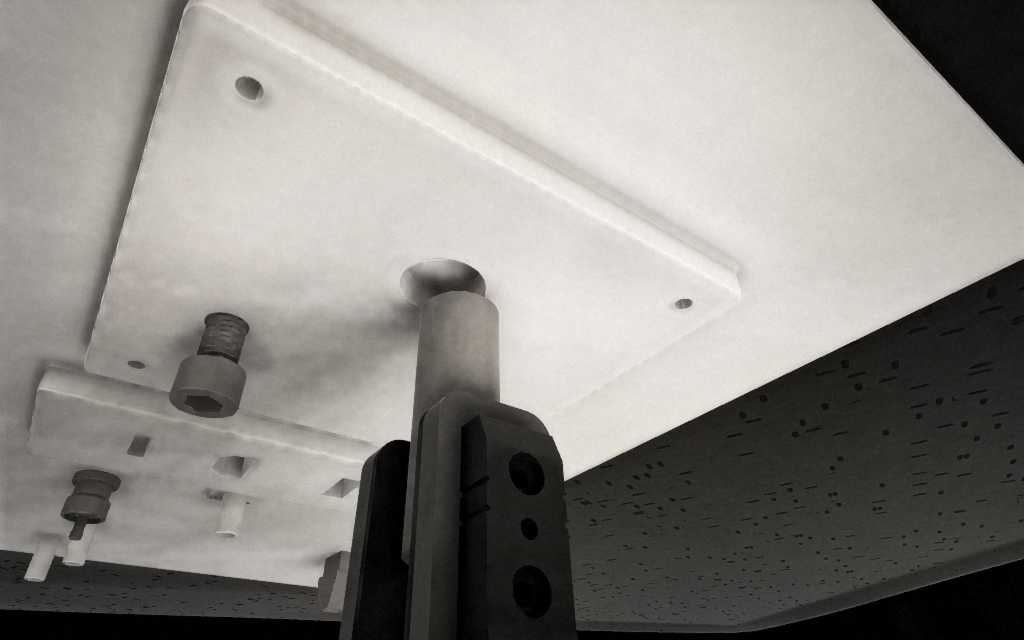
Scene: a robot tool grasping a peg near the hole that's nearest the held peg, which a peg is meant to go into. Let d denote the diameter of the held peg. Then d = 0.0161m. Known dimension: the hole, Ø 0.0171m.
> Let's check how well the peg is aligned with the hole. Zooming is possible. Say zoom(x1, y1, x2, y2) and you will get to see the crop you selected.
zoom(370, 210, 590, 430)
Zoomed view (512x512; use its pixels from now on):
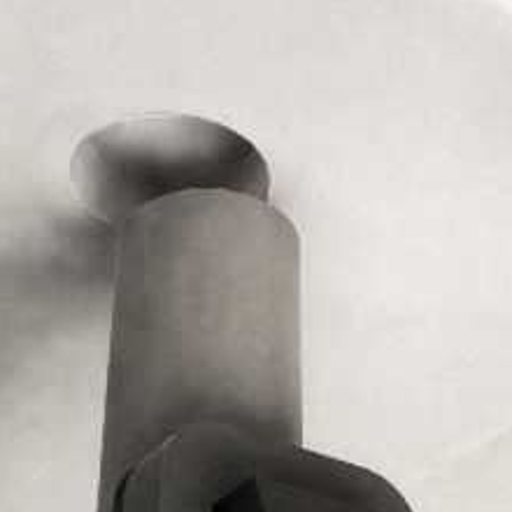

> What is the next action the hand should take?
Move the peg 4 mm left and 5 mm closer to the camera. Then guide it straight in.

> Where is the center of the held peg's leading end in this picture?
x=209, y=241

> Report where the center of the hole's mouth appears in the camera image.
x=169, y=180

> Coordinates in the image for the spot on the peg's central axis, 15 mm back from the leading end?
x=204, y=386

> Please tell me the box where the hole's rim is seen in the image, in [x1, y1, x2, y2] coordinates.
[69, 115, 268, 238]

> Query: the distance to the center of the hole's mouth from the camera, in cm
12.6 cm

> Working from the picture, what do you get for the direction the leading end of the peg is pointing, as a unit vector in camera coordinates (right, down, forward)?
[-0.02, -0.81, 0.58]

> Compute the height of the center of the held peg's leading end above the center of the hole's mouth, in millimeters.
3 mm

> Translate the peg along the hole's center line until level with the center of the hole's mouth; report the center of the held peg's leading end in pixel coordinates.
x=210, y=216

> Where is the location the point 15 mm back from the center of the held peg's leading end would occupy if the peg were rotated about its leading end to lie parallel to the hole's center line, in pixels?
x=203, y=387

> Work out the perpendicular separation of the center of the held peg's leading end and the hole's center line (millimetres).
6 mm
